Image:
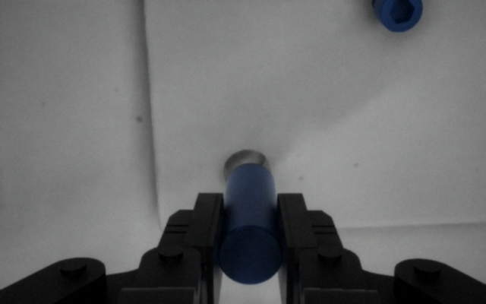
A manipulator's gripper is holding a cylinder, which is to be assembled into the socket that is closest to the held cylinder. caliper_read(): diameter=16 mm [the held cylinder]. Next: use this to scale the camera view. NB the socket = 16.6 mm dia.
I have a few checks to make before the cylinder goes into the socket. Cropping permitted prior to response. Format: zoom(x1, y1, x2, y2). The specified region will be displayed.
zoom(140, 50, 380, 290)
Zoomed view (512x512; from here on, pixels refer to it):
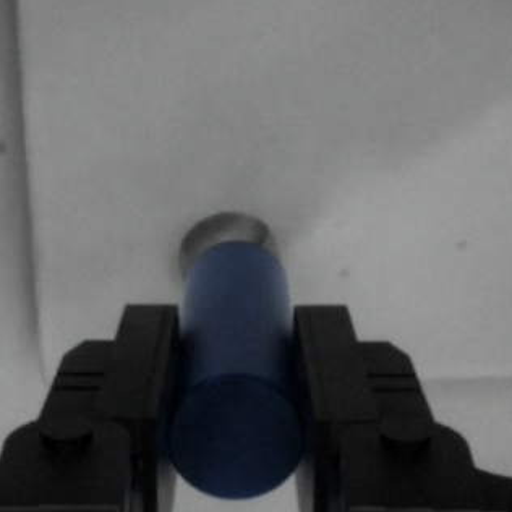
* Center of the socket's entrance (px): (229, 258)
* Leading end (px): (236, 289)
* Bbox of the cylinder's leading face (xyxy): [185, 239, 288, 337]
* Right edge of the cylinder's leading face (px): (288, 280)
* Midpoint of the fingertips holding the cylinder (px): (236, 396)
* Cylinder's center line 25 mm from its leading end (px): (236, 352)
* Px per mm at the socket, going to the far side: 5.4
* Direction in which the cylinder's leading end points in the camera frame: [0.01, -0.28, 0.96]
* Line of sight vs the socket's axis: 27.3°
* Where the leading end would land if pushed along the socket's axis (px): (228, 248)
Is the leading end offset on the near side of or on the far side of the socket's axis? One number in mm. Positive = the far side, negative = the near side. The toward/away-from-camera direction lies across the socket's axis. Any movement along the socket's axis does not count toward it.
-2
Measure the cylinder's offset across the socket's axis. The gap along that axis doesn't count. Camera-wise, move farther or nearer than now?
Farther
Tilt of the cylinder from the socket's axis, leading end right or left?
Right
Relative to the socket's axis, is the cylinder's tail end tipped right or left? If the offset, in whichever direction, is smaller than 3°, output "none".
Left
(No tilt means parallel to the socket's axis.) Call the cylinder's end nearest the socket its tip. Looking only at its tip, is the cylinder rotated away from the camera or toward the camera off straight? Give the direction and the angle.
Away from the camera, 9.3°
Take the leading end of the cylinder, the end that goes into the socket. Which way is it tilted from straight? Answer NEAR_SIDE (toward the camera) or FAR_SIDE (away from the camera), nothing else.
FAR_SIDE
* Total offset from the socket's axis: 2 mm
